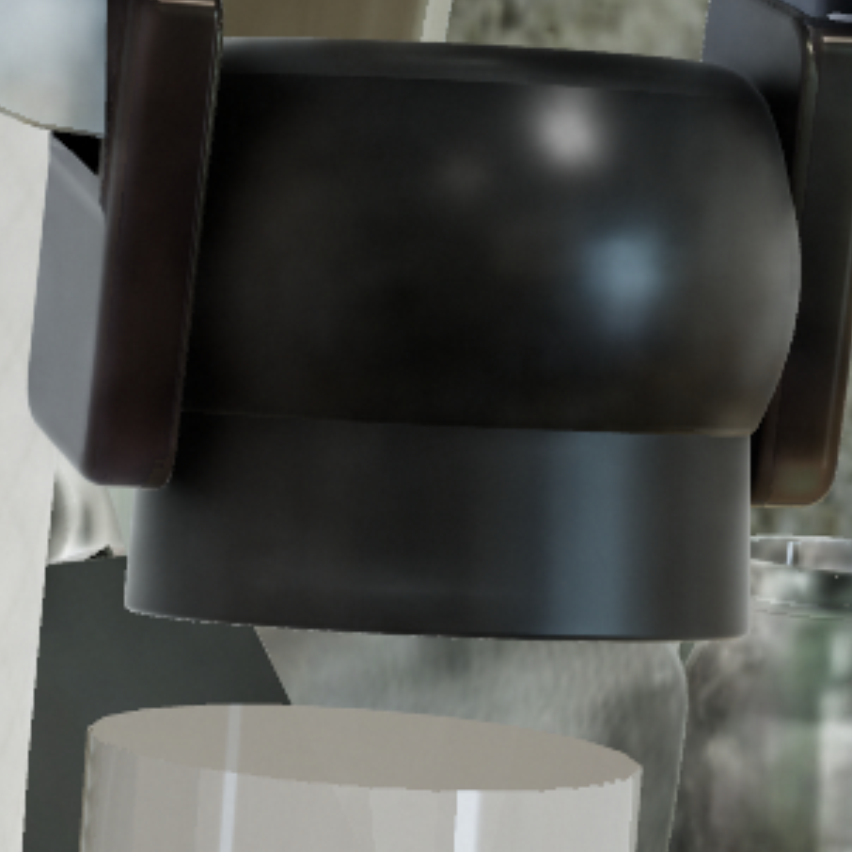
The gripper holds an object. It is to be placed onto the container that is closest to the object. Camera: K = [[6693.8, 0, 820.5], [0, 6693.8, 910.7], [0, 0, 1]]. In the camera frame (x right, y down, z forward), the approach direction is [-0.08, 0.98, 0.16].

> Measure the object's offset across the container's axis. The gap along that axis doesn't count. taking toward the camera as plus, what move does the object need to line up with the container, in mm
+4.0 mm
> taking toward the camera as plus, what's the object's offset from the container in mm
-4.0 mm
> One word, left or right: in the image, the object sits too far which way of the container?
right
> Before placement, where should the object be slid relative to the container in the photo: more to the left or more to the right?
It should be slid more to the left.
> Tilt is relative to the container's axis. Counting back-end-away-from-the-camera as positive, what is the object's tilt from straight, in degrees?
4 degrees
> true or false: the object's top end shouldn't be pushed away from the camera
true
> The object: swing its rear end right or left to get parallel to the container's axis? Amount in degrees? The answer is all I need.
Right, 2°
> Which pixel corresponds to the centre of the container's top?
(366, 746)
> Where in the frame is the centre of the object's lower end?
(437, 622)
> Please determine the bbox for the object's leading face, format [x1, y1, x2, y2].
[125, 603, 749, 643]
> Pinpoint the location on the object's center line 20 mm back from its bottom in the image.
(448, 359)
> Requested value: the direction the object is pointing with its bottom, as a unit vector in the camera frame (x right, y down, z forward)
[-0.05, 1.00, 0.09]
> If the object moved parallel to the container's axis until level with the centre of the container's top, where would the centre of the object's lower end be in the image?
(429, 743)
